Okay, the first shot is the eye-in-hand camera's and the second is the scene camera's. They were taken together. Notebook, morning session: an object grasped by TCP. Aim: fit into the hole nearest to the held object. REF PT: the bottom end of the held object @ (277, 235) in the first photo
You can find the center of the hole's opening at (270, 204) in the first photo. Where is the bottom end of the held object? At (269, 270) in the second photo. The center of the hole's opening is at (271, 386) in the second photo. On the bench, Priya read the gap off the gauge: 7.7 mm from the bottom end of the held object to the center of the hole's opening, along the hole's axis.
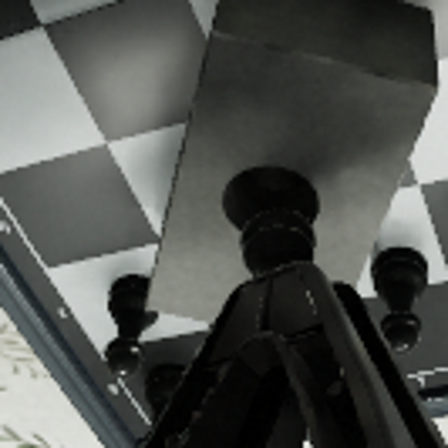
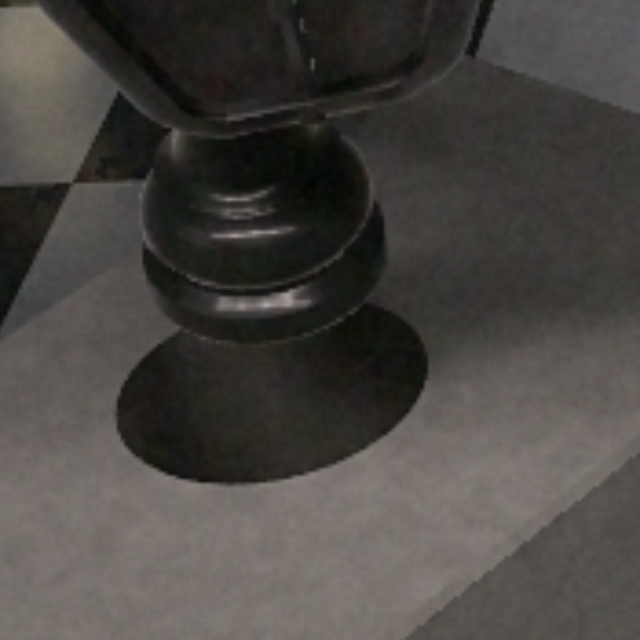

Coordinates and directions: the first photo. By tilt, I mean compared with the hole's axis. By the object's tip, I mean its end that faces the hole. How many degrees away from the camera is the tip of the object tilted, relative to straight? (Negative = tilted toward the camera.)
-3°
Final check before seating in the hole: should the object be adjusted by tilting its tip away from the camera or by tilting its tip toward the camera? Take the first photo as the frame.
It should be adjusted by tilting its tip 3° away from the camera.
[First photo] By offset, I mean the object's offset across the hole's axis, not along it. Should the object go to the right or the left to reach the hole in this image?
The left
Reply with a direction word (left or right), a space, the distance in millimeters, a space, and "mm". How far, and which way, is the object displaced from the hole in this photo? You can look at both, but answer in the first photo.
right 1.7 mm
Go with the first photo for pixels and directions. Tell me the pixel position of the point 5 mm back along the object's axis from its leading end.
(278, 256)
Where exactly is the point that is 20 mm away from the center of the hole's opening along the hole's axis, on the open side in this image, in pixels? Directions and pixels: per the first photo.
(261, 285)
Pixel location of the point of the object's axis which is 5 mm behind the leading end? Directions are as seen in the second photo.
(254, 192)
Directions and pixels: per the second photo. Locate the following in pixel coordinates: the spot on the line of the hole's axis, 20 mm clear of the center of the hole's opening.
(193, 55)
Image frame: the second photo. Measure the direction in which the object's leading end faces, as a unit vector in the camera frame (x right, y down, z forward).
[0.13, 0.75, 0.65]
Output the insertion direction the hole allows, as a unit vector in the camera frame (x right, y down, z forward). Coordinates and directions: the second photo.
[0.18, 0.81, 0.57]
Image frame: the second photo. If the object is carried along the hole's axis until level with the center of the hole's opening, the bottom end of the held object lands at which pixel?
(297, 393)
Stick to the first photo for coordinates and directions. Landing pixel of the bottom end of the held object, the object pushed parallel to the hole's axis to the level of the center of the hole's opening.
(280, 205)
